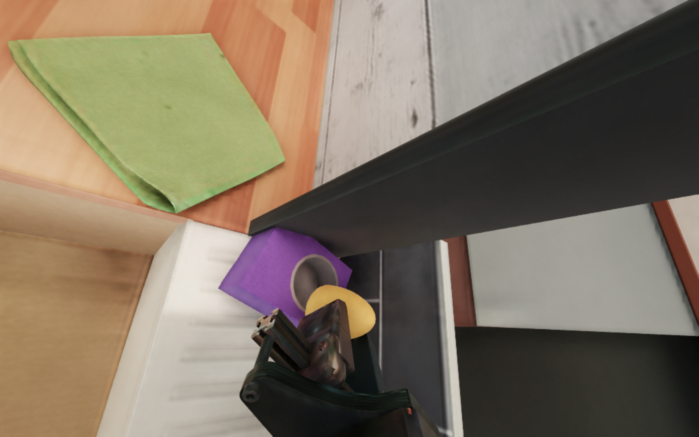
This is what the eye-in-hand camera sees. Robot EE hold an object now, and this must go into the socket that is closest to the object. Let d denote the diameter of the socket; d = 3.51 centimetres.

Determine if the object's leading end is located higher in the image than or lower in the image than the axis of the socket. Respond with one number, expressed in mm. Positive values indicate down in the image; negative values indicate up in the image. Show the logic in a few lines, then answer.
Leading end at [325, 310], socket at [316, 283]
Gap along the axis ≈ 3.4 mm
Pushed straight in, it lands at [322, 310]
Its miss has a component of 26.7 px down in the image
Scale that way ≈ 1.56 px/mm
Offset = 26.7 / 1.56 = 17.1 mm
Answer: 17.1

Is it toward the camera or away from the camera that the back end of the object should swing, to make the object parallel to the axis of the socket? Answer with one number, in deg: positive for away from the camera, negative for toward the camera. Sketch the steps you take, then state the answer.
If it were straight, the object would be seen about 39° from end-on
It's seen about 37° from end-on
Its back end leans 39 - 37 = 2° toward the camera, so its leading end points away from the camera
Answer: 2

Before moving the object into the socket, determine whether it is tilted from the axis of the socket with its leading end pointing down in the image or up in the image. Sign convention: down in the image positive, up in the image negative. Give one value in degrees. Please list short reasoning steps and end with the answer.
Leading end at [325, 310]
30 mm back along its center line: [357, 316]
If it were straight, that would be at [358, 311]
The difference has a component of 5.6 px down in the image
At about 1.84 px/mm, that's 5.6 / 1.84 = 3.0 mm
Its back end leans asin(3.0 / 30) = 6° that way, so its leading end points up in the image
Answer: -6

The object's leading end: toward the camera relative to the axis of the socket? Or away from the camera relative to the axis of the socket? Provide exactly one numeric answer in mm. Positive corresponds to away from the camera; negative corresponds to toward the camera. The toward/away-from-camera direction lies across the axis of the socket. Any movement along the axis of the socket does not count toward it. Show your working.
Leading end at [325, 310], socket at [316, 283]
Gap along the axis ≈ 3.4 mm
Pushed straight in, it lands at [322, 310]
Its miss has a component of 6.7 px away from the camera
Scale that way ≈ 1.2 px/mm
Offset = 6.7 / 1.2 = 5.6 mm
Answer: 5.6
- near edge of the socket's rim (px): [293, 283]
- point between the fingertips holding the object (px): [337, 322]
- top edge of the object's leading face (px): [327, 284]
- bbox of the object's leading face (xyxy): [304, 284, 344, 336]
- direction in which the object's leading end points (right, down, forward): [-0.66, 0.13, 0.74]
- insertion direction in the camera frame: [-0.69, 0.22, 0.69]
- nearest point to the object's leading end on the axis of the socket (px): [319, 283]
